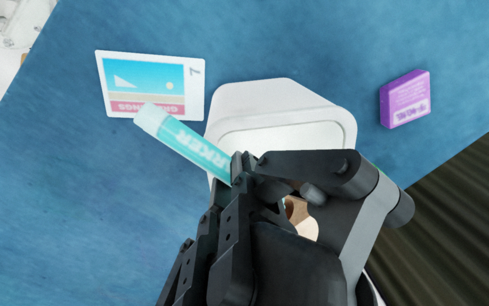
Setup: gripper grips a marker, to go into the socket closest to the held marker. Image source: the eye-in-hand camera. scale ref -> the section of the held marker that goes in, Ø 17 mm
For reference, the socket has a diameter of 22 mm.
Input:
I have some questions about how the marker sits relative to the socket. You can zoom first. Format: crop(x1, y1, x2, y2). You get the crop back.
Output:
crop(240, 160, 340, 260)
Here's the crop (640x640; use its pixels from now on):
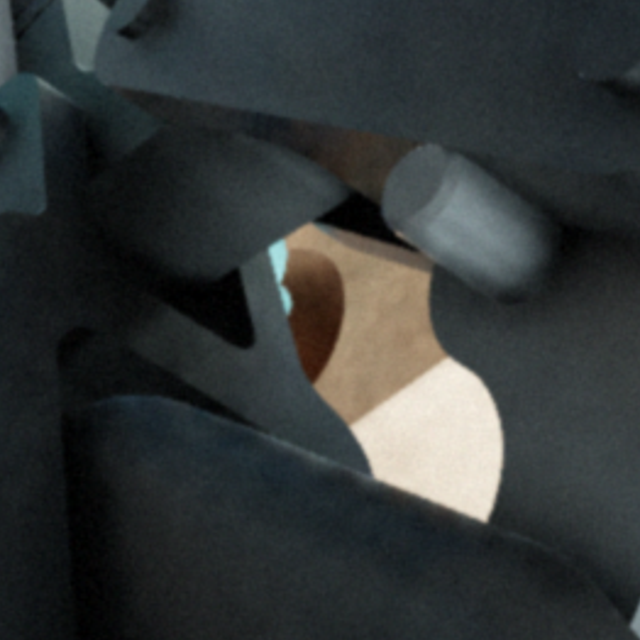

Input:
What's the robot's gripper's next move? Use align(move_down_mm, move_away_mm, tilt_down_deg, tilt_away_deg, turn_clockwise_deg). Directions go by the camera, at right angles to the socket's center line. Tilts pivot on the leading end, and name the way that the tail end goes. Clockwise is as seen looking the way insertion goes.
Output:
align(3.1, 1.8, 1, -5, 0)
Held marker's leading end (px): (286, 310)
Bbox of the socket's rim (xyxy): [206, 248, 344, 424]
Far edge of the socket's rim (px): (226, 303)
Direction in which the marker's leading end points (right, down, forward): [0.78, 0.56, 0.28]
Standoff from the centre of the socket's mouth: 1.3 mm
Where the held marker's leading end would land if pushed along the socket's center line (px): (294, 316)
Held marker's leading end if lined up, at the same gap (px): (264, 328)
